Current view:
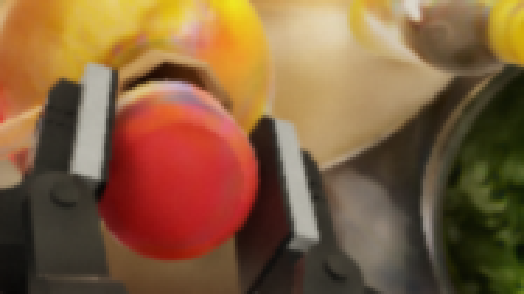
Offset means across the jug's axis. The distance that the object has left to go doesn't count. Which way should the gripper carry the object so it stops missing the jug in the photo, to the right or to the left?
It should carry it to the right.
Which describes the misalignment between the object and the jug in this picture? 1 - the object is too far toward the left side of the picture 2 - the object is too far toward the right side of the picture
1
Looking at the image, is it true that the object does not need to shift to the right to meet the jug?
No
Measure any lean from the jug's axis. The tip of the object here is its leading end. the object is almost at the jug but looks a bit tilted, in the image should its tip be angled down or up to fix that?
its tip should be angled down.
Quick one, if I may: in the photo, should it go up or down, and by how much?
Up, 7.8 mm
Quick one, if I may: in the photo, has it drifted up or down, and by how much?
Down, 7.8 mm
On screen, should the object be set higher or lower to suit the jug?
higher
